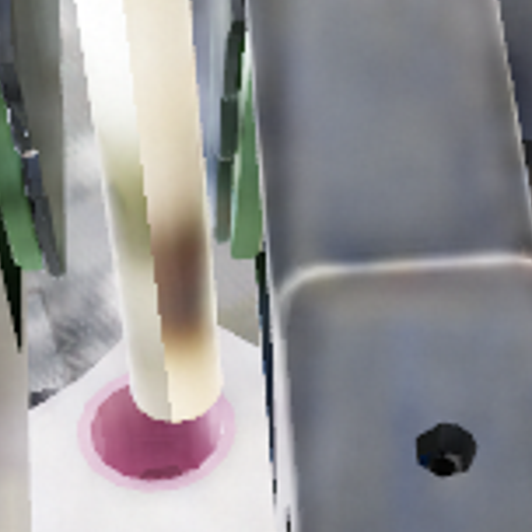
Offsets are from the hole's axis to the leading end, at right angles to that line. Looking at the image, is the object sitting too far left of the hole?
No

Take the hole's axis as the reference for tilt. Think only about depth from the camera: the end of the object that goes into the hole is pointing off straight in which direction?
Away from the camera

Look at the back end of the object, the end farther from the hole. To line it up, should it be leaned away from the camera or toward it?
Away
